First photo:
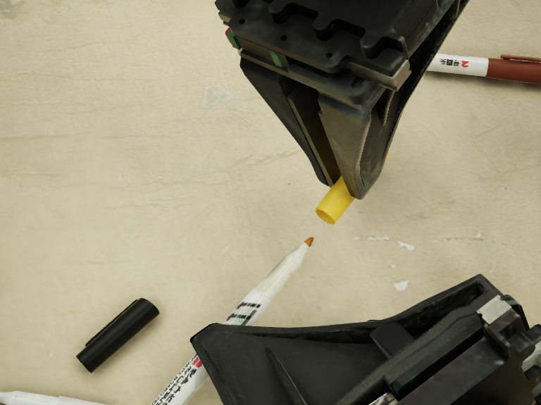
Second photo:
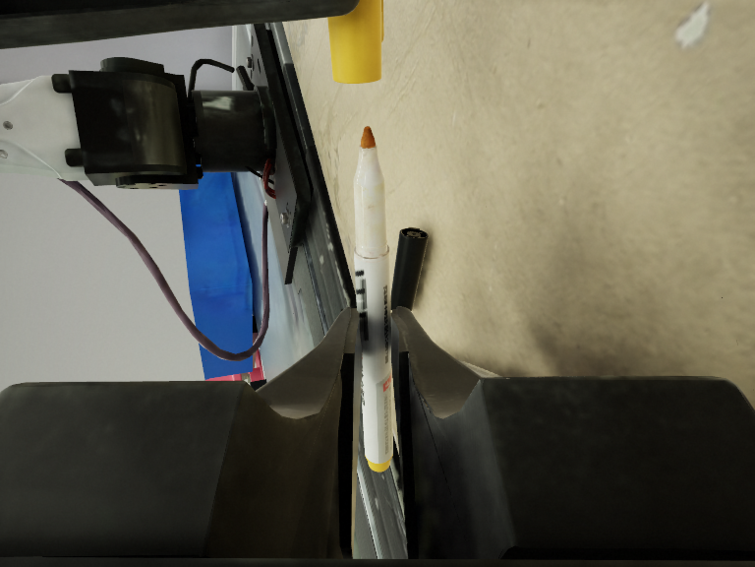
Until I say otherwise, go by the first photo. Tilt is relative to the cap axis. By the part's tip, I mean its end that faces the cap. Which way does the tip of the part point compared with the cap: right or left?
Right
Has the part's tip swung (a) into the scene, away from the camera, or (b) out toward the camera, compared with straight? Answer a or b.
b
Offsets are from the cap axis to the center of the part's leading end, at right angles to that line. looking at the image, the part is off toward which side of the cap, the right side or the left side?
the right side
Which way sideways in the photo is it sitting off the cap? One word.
right
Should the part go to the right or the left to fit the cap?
It should go to the left.
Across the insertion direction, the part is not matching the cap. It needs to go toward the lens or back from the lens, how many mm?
Toward the lens, 1.2 mm.
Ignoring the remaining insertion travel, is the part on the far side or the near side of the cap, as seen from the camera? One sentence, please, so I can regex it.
It is on the far side.
